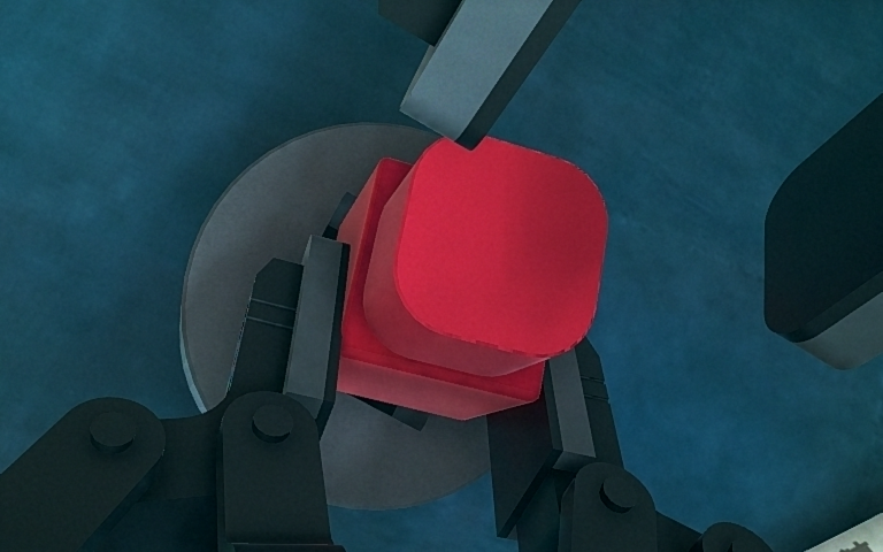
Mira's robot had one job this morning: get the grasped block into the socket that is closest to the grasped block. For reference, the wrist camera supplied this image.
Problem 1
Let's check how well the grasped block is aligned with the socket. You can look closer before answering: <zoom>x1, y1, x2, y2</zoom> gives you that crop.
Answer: <zoom>200, 60, 680, 540</zoom>
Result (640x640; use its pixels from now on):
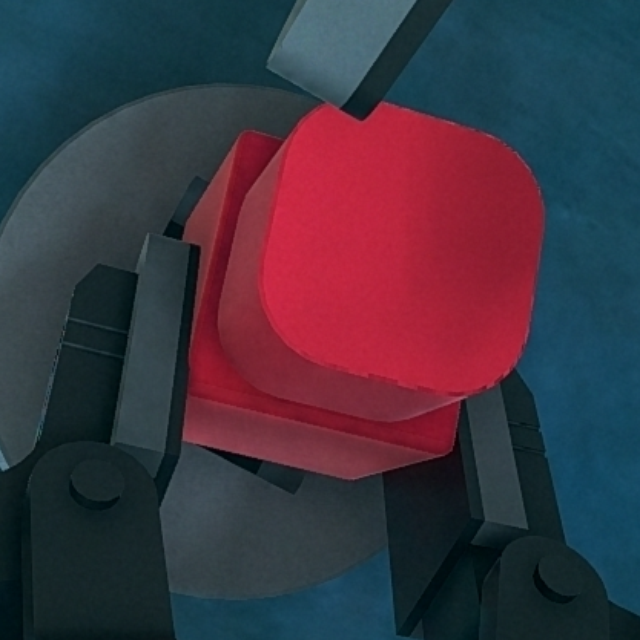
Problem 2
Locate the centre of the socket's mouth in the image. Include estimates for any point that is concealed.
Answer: (244, 334)
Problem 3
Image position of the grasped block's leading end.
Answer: (271, 347)
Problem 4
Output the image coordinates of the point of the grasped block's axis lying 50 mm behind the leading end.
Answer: (383, 262)
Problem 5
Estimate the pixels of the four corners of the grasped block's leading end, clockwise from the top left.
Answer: (187, 214), (395, 271), (356, 482), (136, 431)
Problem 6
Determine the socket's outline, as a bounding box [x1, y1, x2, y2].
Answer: [80, 174, 396, 495]
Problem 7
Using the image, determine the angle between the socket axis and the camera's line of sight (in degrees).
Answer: 13 degrees
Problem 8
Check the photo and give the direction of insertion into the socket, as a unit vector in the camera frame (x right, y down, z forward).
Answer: [-0.27, 0.13, 0.95]
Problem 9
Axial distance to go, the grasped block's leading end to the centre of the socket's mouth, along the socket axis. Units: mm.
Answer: Hard to tell from nearly end-on: roughly 1 to 21 mm. A look from the side would settle it.
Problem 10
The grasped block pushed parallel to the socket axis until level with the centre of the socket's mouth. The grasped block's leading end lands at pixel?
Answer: (261, 351)
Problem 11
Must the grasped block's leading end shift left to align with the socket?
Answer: yes
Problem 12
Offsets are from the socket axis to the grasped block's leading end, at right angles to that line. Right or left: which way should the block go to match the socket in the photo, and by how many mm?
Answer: Left, 2.5 mm
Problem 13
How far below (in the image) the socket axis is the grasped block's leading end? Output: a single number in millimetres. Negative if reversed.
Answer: 2.4
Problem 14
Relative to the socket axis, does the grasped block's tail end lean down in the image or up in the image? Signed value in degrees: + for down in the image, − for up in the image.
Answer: -5
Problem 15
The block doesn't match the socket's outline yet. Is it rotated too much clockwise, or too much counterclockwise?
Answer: It's rotated too much counterclockwise.
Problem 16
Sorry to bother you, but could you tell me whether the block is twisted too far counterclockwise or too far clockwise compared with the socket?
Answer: Counterclockwise
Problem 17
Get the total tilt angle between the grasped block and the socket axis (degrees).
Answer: 5 degrees
